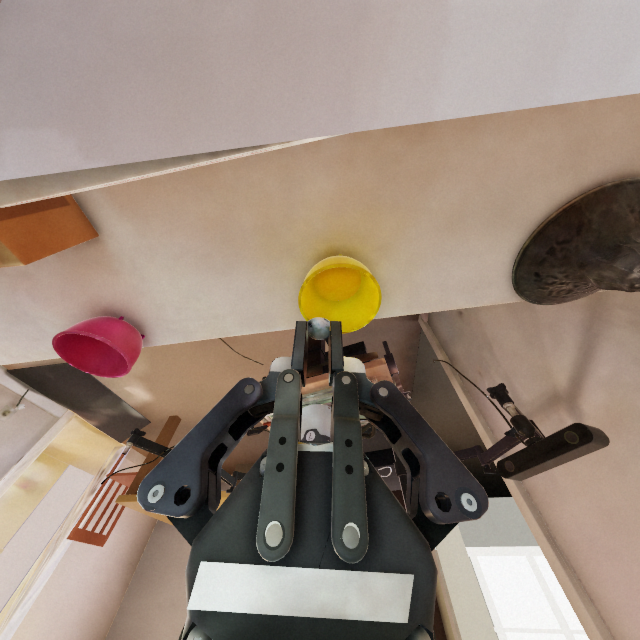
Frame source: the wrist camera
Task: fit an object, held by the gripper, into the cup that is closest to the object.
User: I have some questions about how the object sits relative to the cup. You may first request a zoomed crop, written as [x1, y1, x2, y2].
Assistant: [180, 220, 400, 440]
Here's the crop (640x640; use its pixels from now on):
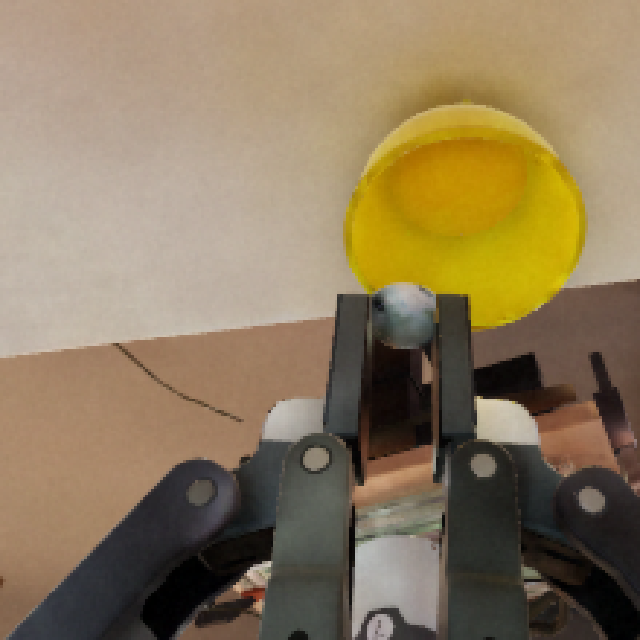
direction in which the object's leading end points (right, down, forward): [0.02, -0.67, 0.74]
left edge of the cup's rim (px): [352, 246]
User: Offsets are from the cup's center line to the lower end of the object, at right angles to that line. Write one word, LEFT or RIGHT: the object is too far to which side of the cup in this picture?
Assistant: LEFT
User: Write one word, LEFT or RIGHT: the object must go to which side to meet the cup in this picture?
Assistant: RIGHT
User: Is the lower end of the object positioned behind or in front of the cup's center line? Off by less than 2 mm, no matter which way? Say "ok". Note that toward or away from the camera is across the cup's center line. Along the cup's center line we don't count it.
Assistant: behind
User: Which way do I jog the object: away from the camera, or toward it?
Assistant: toward
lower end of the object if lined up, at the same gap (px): [467, 271]
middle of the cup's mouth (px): [464, 241]
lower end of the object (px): [405, 306]
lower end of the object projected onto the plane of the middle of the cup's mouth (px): [405, 276]
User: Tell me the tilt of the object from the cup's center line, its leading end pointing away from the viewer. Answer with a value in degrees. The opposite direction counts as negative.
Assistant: -3.6
